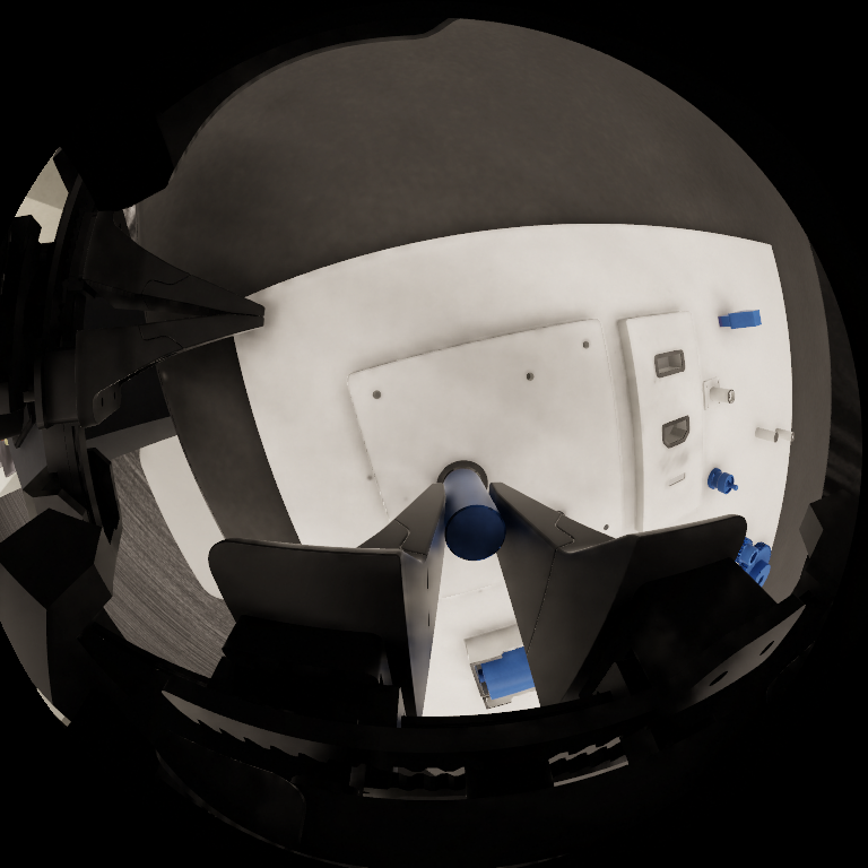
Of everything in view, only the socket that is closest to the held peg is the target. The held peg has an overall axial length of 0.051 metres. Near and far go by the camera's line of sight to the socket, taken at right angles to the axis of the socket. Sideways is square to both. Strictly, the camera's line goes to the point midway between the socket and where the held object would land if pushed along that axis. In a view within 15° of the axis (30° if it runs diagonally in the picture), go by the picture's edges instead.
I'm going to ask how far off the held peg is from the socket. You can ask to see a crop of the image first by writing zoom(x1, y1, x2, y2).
zoom(430, 440, 570, 580)
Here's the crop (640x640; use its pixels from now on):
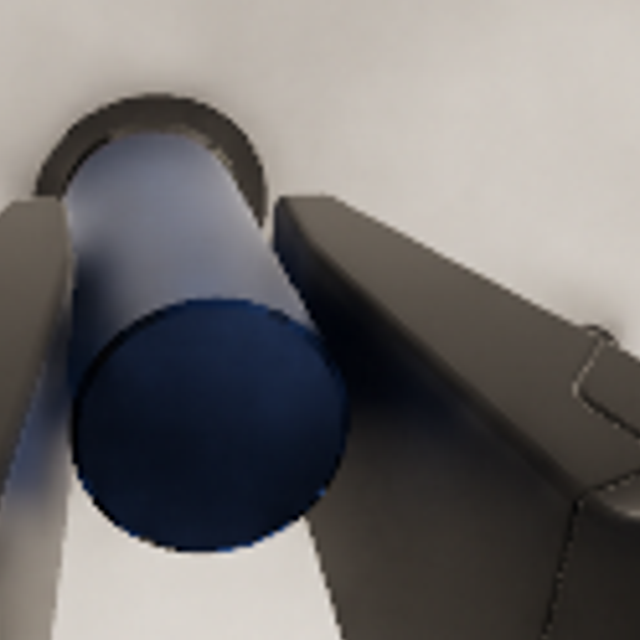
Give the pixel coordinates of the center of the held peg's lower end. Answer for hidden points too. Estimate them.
[151, 218]
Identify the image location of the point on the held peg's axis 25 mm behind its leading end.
[177, 305]
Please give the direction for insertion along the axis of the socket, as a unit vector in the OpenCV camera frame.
[-0.08, -0.20, 0.98]
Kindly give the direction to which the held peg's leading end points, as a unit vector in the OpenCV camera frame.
[0.01, -0.09, 1.00]
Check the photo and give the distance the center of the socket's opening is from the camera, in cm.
13.5 cm
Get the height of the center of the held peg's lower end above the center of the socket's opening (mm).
2
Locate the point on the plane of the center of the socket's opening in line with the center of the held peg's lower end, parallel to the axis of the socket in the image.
[147, 209]
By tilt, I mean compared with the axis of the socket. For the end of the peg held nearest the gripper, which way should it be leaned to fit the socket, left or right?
right
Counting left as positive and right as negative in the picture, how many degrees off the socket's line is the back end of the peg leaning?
2°
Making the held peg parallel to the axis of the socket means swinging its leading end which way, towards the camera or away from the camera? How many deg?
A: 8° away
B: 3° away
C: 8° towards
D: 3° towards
C
